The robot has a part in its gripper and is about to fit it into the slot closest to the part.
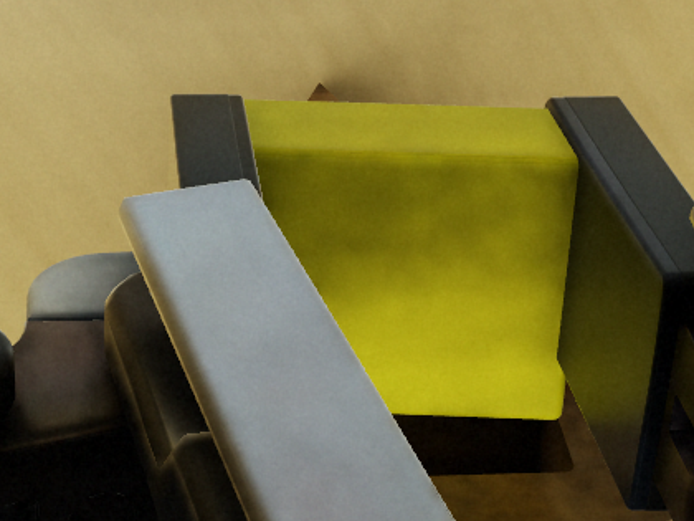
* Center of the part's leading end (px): [387, 382]
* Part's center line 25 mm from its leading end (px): [404, 147]
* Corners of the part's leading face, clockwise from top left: [224, 343], [543, 355], [562, 423], [221, 411]
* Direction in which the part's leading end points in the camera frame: [-0.01, 0.91, 0.41]
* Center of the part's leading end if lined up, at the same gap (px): [394, 387]
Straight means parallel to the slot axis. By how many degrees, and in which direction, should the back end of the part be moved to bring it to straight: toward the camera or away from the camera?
5°, toward the camera
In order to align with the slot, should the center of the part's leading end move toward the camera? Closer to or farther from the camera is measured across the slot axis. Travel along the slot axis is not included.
Yes
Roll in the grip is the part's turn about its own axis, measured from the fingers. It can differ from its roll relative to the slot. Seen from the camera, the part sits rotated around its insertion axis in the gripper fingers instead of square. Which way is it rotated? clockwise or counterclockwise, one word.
clockwise
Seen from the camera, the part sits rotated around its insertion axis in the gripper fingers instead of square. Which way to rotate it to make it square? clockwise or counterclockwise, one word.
counterclockwise
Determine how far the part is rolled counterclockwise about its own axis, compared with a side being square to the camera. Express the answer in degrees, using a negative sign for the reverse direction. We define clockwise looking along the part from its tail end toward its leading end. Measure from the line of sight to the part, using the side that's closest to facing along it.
6
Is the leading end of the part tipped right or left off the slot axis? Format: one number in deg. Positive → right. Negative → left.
-1
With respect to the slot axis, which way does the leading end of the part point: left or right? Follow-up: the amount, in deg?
Left, 1 degree
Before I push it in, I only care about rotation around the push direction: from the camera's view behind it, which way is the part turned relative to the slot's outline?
Clockwise
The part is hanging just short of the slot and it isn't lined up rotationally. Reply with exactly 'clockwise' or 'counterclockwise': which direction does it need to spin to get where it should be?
counterclockwise
